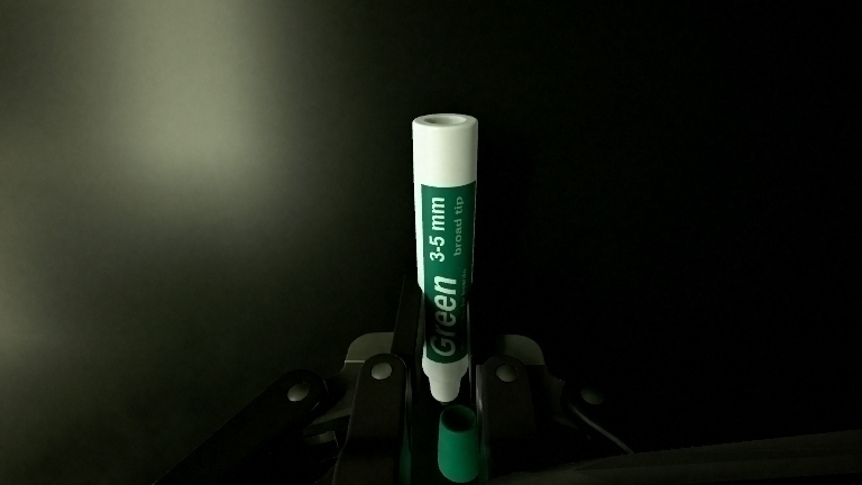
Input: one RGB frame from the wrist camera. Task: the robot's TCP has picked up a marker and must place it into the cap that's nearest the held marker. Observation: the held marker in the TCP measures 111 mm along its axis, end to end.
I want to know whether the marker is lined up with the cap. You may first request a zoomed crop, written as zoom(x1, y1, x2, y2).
zoom(360, 300, 520, 460)
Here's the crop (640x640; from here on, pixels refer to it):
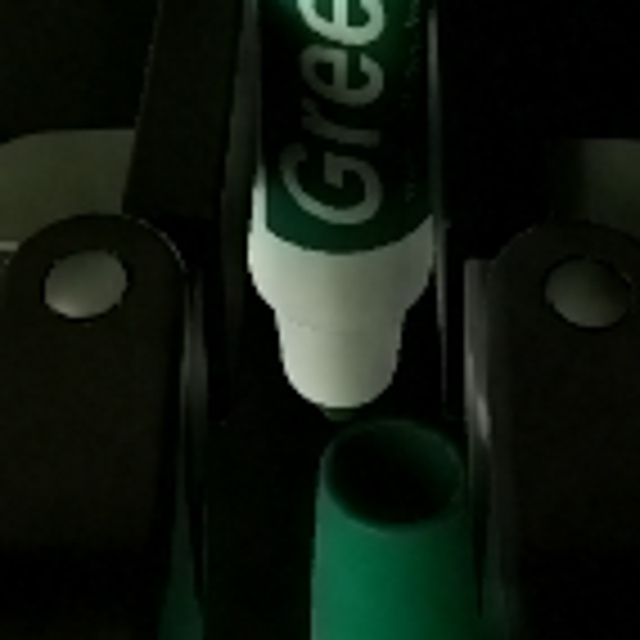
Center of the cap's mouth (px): [395, 470]
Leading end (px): [339, 410]
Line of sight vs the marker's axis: 38 degrees
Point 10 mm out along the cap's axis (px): [396, 389]
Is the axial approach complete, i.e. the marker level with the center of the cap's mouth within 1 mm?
No
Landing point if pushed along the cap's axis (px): [340, 468]
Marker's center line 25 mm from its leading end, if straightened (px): [339, 196]
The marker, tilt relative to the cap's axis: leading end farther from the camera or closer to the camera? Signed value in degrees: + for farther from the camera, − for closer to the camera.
+11
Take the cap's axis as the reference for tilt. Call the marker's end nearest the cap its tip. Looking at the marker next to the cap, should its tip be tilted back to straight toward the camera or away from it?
Its tip should be tilted back toward the camera.
